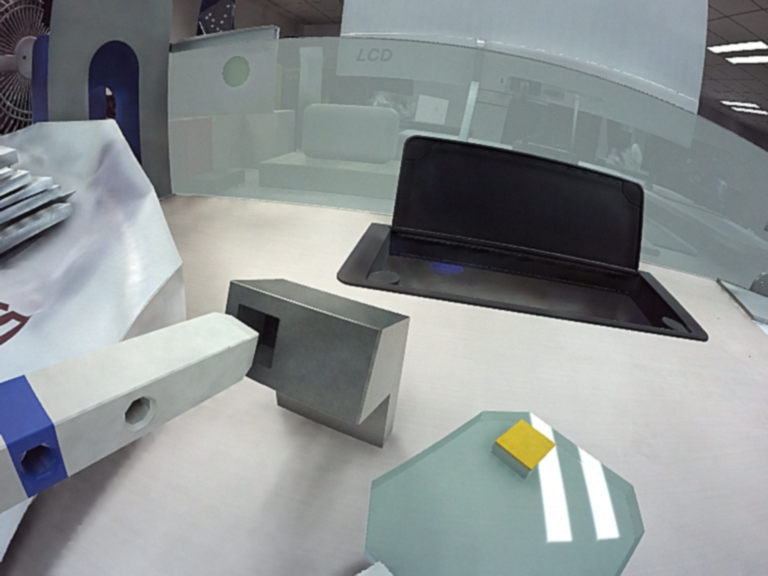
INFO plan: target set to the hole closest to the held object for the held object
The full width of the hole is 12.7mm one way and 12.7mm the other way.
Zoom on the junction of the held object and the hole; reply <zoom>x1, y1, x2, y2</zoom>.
<zoom>120, 240, 330, 450</zoom>
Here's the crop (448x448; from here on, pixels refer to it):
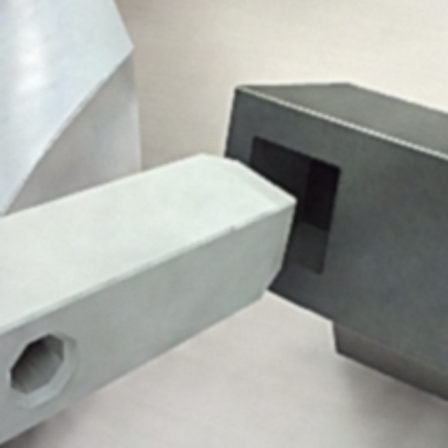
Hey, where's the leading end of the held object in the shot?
(258, 214)
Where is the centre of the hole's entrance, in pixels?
(286, 204)
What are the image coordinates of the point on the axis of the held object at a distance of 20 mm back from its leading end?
(123, 273)
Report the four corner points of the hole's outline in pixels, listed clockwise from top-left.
(253, 134), (341, 167), (322, 275), (238, 237)
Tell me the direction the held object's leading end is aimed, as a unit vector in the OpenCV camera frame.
[0.34, -0.16, 0.93]
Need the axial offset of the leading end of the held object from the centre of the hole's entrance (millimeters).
3.0
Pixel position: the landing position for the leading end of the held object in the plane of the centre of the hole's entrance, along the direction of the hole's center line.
(275, 210)
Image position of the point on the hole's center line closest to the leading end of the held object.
(270, 208)
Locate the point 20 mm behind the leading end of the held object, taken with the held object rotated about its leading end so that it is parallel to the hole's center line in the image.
(123, 246)
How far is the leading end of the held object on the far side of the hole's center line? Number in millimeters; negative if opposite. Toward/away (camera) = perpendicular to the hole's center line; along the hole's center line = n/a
1.9
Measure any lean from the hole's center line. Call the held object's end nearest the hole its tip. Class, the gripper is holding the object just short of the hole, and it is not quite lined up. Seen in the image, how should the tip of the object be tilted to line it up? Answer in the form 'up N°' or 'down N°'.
down 7°
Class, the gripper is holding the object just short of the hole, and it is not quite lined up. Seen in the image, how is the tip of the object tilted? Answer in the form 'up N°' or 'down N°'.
up 7°
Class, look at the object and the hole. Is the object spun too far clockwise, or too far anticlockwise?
clockwise
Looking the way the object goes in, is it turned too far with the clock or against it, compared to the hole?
With it
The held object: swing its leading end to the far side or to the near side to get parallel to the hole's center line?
far side
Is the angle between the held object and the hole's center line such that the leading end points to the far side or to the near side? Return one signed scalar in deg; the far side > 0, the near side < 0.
-4
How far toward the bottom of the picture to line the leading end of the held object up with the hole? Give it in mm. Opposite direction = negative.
-0.4
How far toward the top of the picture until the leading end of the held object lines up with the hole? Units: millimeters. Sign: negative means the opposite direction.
0.4
